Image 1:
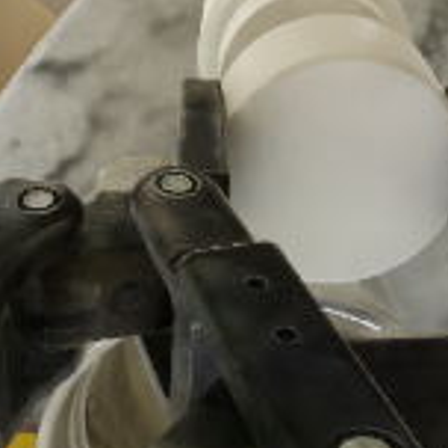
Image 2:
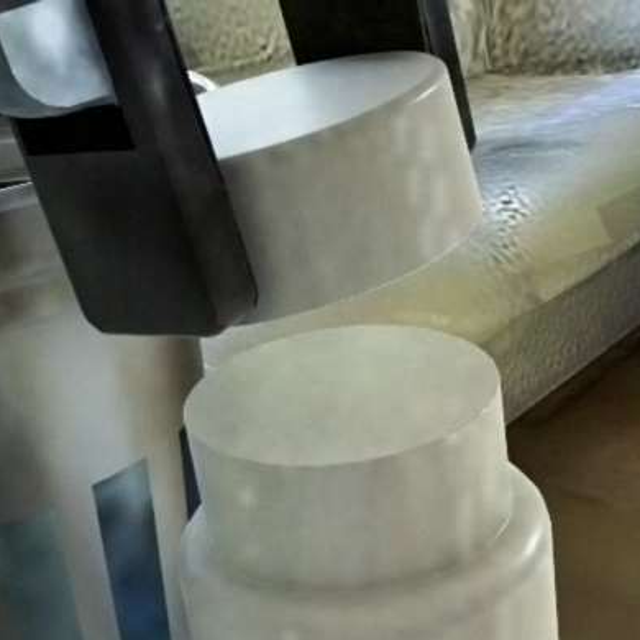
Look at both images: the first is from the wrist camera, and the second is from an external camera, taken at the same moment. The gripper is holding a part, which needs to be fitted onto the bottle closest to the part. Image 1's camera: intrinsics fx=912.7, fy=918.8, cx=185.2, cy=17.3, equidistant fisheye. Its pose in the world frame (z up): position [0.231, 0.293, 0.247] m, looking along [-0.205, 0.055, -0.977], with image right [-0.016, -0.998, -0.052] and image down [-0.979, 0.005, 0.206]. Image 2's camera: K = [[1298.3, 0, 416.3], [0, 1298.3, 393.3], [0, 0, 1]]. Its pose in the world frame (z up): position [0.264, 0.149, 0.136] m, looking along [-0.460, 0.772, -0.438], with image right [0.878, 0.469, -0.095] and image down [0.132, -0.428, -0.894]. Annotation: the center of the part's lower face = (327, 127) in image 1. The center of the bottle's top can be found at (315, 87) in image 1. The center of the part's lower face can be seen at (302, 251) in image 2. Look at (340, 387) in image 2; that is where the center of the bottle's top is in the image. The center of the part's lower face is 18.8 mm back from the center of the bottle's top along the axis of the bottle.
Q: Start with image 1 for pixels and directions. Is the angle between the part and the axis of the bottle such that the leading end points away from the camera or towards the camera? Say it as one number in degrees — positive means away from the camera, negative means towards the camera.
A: -9

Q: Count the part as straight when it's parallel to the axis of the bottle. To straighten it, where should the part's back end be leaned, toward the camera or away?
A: It should be leaned toward the camera.

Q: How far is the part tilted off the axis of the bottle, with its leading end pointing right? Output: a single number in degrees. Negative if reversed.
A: -1

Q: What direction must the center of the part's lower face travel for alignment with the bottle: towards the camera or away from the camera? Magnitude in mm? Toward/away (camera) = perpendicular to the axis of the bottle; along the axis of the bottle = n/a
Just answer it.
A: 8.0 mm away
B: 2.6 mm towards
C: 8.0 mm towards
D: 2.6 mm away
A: B

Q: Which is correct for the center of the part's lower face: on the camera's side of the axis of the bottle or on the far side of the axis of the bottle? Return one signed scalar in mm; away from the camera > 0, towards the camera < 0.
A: 2.6
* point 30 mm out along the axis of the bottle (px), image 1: (329, 134)
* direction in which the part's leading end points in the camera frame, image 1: [-0.01, -0.35, 0.94]
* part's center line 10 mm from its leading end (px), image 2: (279, 176)
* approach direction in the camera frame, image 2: [0.09, 0.89, 0.44]
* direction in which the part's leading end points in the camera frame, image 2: [0.25, 0.88, 0.41]
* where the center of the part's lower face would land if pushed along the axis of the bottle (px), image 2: (321, 387)
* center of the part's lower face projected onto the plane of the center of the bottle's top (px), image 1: (319, 99)

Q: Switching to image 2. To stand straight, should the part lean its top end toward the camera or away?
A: toward

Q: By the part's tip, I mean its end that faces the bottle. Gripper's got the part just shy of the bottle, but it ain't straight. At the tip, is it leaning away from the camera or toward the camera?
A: Toward

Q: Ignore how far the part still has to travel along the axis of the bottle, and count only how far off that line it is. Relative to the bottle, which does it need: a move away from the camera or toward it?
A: toward
